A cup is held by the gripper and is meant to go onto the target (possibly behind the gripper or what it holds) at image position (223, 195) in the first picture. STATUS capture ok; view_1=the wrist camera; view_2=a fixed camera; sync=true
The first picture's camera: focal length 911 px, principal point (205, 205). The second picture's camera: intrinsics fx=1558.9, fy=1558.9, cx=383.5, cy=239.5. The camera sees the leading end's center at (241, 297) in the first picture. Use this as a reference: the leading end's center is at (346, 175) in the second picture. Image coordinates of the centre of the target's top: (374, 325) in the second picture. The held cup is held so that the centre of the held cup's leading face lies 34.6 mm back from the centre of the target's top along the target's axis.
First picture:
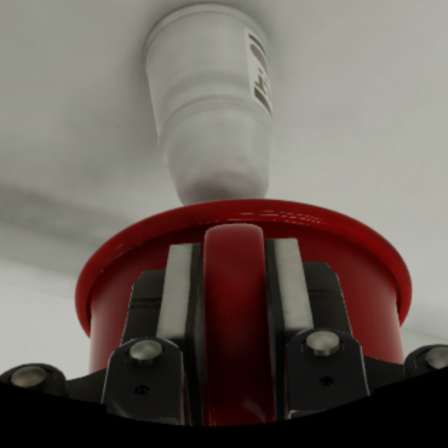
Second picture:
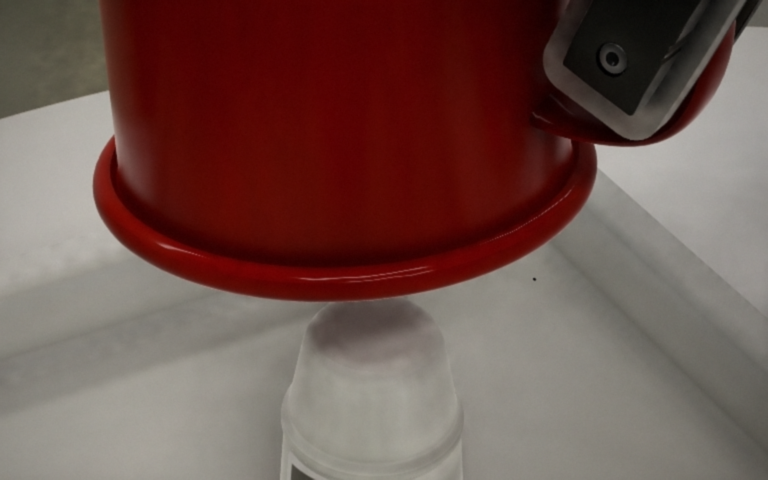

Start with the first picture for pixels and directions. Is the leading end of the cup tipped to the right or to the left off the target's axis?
right
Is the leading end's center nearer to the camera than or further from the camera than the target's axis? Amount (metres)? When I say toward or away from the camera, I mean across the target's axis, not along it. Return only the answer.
further, 0.0060 m
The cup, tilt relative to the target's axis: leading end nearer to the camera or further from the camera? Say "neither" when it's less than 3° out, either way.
nearer
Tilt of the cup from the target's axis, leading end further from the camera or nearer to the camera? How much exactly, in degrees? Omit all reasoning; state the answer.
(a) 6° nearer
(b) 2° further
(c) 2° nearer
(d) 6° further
a
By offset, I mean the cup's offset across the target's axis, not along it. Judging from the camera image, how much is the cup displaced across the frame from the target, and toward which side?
1.7 mm toward the right
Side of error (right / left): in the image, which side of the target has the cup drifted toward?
Right
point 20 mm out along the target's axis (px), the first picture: (229, 244)
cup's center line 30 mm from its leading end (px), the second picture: (338, 23)
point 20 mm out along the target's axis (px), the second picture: (377, 244)
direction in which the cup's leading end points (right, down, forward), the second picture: [0.04, 0.86, 0.50]
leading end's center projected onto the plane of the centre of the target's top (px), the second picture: (344, 320)
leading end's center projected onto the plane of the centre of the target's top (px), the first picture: (231, 209)
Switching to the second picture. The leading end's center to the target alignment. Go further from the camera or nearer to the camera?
nearer
